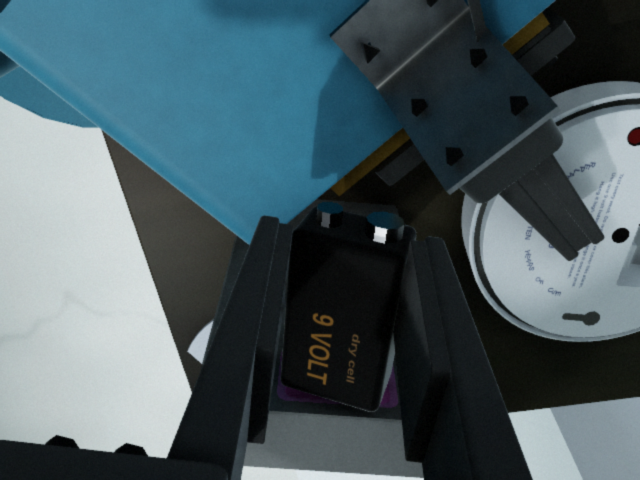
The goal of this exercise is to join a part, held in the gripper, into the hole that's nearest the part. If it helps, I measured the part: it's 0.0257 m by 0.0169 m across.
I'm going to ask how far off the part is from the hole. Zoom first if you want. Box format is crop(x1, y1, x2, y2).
crop(130, 120, 490, 480)
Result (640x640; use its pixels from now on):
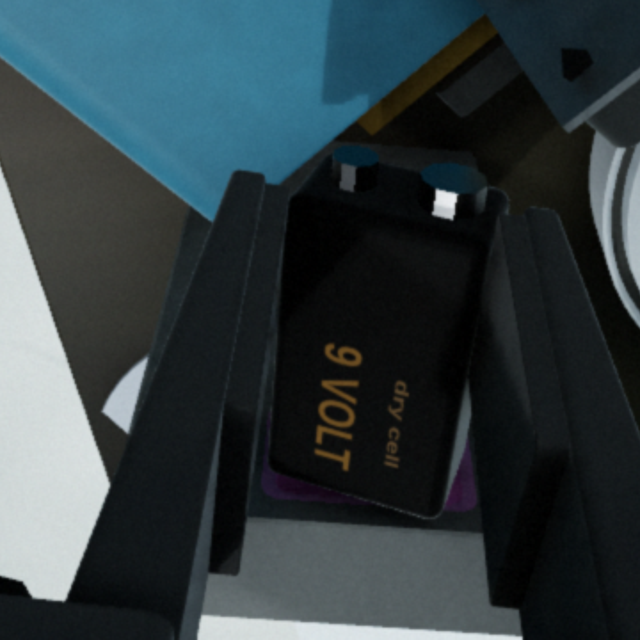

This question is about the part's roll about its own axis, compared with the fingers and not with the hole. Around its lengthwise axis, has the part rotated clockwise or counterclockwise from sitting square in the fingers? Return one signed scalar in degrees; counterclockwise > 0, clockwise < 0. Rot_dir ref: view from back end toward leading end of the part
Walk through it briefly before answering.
Across its leading end, its midline runs from [284, 439] to [451, 488]
Square in the fingers, that would run from [278, 455] to [454, 471]
So it's rolled about 17° clockwise
Answer: -17

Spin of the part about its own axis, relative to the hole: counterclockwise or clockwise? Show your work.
Across its leading end, its midline runs from [284, 439] to [451, 488]
Matched to the hole, that would run from [278, 457] to [453, 470]
So it's rolled about 18° clockwise
Answer: clockwise

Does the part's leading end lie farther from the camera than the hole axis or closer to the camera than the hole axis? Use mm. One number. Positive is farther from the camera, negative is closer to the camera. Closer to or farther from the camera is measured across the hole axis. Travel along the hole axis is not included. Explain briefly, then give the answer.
Leading end at [366, 463], hole at [368, 455]
Gap along the axis ≈ 0.6 mm
Pushed straight in, it lands at [366, 466]
Its miss has a component of 11.4 px closer to the camera
Scale that way ≈ 4.64 px/mm
Offset = 11.4 / 4.64 = 2.5 mm
Answer: -2.5

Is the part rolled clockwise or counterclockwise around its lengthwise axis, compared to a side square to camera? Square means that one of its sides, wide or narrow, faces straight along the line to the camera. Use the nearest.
clockwise

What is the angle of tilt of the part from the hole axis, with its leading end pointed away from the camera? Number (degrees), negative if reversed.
0

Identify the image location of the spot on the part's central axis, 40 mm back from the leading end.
[397, 223]

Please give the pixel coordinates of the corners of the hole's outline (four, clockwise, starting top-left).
[281, 410], [453, 422], [464, 505], [274, 491]

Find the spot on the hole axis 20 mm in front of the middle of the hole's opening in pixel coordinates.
[382, 344]

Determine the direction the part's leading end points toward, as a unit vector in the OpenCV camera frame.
[-0.09, 0.87, 0.48]

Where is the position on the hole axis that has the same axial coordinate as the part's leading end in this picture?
[368, 452]

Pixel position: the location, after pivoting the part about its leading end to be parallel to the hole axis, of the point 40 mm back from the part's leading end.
[397, 223]
